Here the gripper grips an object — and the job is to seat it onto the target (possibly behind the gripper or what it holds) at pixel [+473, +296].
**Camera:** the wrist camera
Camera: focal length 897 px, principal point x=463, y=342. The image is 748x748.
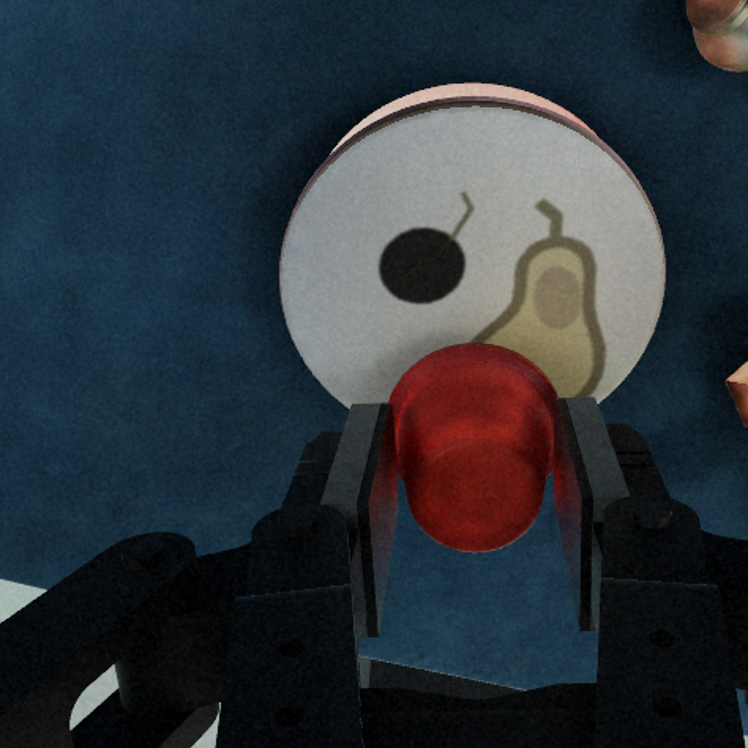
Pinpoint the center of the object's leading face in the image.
x=474, y=426
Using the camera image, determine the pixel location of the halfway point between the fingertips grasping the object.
x=474, y=466
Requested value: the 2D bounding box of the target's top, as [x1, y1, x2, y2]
[281, 105, 665, 449]
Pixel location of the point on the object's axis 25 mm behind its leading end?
x=475, y=493
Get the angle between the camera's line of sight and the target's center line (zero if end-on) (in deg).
28°
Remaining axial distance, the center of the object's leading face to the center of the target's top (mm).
10.5 mm
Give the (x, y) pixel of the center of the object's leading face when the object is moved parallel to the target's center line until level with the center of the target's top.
x=472, y=395
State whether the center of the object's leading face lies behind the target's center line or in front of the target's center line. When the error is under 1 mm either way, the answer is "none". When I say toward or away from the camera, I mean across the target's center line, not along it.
Behind
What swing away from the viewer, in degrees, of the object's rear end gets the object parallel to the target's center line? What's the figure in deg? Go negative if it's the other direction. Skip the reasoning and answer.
11
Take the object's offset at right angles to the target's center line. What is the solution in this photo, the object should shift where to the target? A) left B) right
B
